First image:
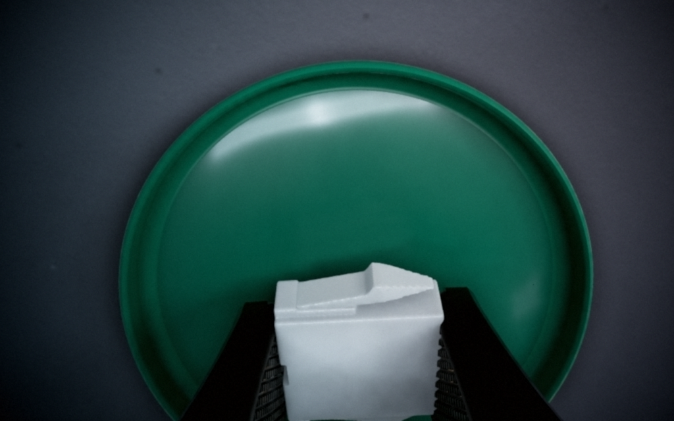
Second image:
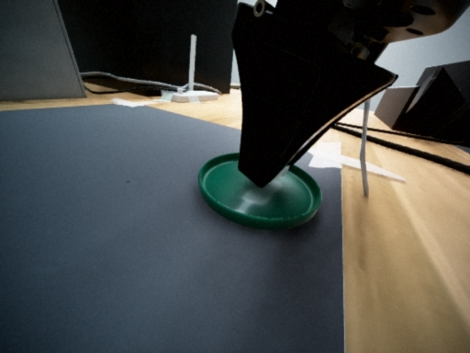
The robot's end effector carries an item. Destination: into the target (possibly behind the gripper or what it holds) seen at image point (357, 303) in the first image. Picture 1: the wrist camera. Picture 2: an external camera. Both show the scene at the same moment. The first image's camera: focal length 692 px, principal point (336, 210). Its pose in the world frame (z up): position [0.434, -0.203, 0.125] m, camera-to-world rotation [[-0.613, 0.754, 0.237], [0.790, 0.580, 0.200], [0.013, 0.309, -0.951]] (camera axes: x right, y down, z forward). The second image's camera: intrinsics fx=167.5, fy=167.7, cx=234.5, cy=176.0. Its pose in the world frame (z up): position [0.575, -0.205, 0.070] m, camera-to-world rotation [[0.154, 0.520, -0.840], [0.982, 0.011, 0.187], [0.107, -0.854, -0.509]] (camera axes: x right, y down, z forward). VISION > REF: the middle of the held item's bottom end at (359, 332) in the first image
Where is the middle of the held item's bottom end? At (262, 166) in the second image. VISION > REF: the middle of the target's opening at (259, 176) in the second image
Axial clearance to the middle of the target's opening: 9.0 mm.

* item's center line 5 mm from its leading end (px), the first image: (360, 353)
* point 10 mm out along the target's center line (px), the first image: (359, 329)
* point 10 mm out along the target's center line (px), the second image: (261, 164)
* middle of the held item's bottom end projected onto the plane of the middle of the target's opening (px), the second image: (260, 176)
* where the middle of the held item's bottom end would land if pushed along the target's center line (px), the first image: (357, 309)
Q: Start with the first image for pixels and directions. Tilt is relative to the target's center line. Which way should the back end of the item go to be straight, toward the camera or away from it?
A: Toward the camera, by 14°.
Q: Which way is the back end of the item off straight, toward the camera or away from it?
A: Away from the camera, by 14°.
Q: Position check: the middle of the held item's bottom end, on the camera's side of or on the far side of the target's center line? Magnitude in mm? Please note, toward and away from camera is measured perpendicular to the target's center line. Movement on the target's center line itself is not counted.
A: 1 mm to the far side
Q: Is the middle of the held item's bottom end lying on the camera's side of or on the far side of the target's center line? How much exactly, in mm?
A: 1 mm to the far side
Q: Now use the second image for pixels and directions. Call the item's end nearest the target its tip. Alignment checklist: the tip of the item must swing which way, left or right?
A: right
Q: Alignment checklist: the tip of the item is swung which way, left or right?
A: left
